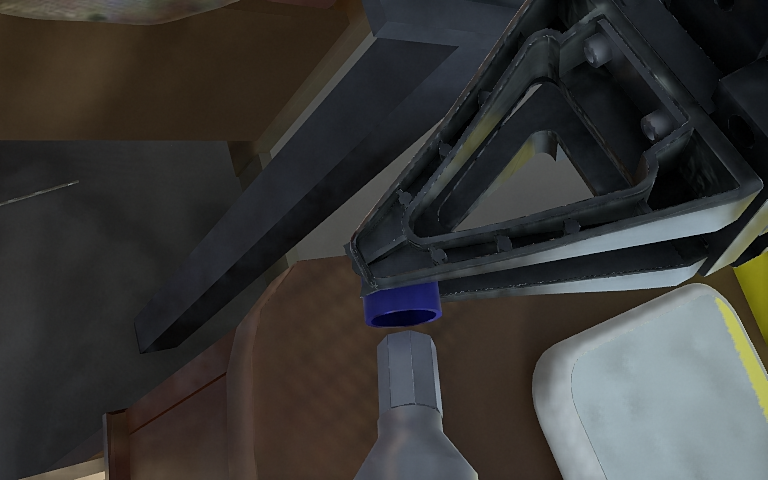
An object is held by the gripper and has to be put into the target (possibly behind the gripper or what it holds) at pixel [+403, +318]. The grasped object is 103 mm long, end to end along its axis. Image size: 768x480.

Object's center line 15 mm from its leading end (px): [410, 404]
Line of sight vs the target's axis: 77 degrees
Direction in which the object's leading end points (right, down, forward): [-0.04, -0.74, 0.67]
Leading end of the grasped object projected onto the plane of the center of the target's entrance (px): [403, 322]
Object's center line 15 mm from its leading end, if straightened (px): [413, 412]
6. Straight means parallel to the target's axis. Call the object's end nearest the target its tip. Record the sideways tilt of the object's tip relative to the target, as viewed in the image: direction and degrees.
Right, 2°
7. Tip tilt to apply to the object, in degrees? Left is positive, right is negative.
+2°
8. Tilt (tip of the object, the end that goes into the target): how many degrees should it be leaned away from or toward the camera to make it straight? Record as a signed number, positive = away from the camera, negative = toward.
-22°
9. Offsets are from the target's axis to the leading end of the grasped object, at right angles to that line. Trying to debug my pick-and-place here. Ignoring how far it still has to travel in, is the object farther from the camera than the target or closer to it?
Farther
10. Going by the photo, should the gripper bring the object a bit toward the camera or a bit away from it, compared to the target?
A bit toward the camera, 4.5 mm.
